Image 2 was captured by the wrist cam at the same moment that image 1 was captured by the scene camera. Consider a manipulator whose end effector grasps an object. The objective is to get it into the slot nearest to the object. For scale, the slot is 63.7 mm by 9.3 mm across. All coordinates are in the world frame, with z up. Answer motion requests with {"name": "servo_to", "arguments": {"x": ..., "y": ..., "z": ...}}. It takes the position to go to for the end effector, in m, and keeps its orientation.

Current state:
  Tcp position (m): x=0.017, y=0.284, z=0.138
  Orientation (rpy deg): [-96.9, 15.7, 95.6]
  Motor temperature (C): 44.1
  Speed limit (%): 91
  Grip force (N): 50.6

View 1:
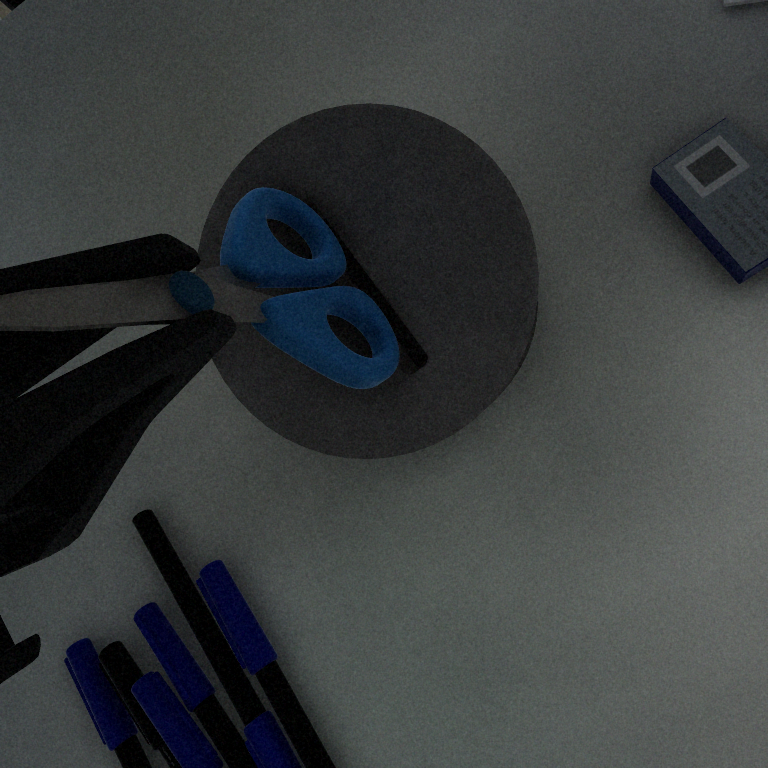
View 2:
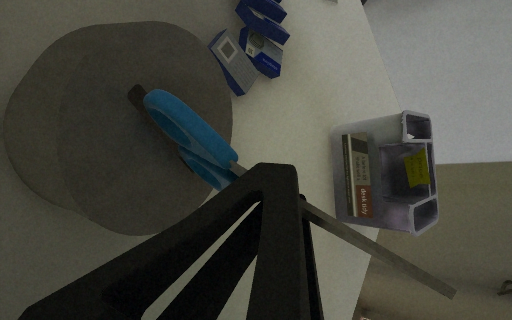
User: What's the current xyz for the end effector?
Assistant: x=0.017, y=0.284, z=0.138
